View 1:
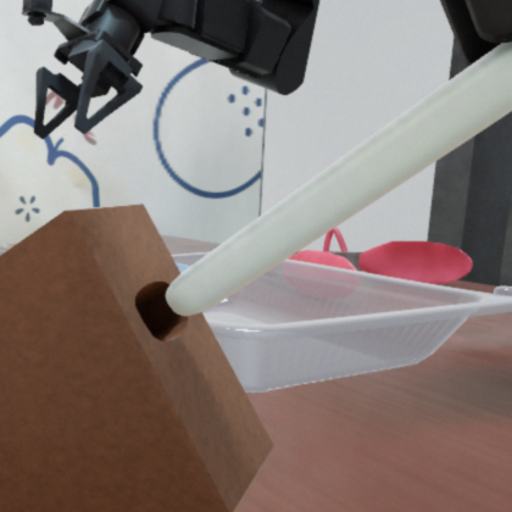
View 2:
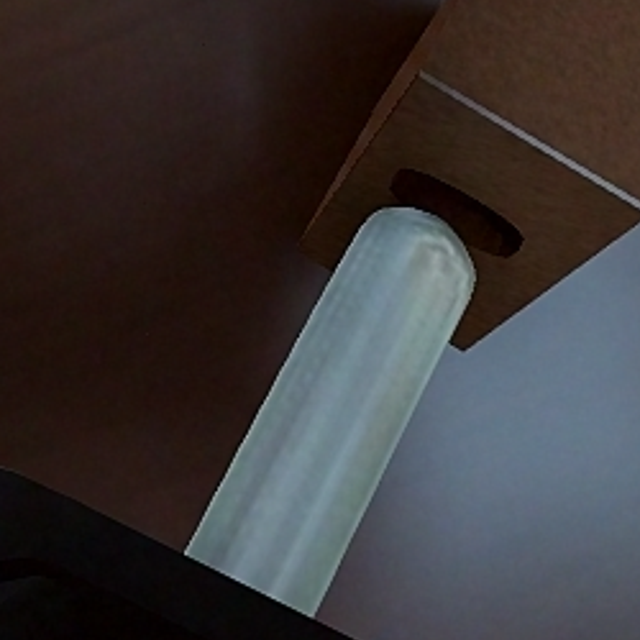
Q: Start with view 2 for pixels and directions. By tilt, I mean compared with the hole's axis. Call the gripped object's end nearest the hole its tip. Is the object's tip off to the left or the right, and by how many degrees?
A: The right, 2°
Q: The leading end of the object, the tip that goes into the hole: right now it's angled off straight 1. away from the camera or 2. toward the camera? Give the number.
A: 1
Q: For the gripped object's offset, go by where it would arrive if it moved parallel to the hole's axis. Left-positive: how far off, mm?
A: 1.9 mm
